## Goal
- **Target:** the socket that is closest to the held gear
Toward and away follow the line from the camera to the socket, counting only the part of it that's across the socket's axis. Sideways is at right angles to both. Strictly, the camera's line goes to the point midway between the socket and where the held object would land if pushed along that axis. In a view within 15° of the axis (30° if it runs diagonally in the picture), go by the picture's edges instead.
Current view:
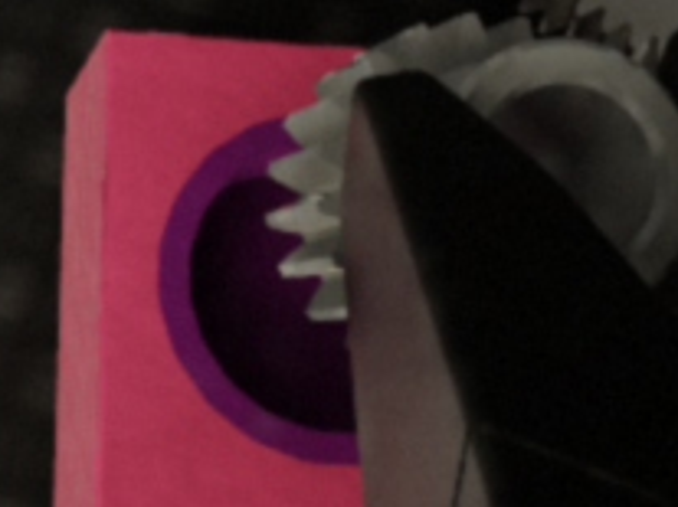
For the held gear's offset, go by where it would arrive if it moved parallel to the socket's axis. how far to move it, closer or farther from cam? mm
farther, 3.5 mm
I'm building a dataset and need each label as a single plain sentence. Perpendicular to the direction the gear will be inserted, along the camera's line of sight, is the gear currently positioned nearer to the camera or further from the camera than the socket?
It is positioned nearer to the camera.
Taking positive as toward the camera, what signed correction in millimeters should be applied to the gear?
-3.5 mm
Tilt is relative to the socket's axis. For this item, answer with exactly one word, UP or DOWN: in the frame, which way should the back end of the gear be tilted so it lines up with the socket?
UP
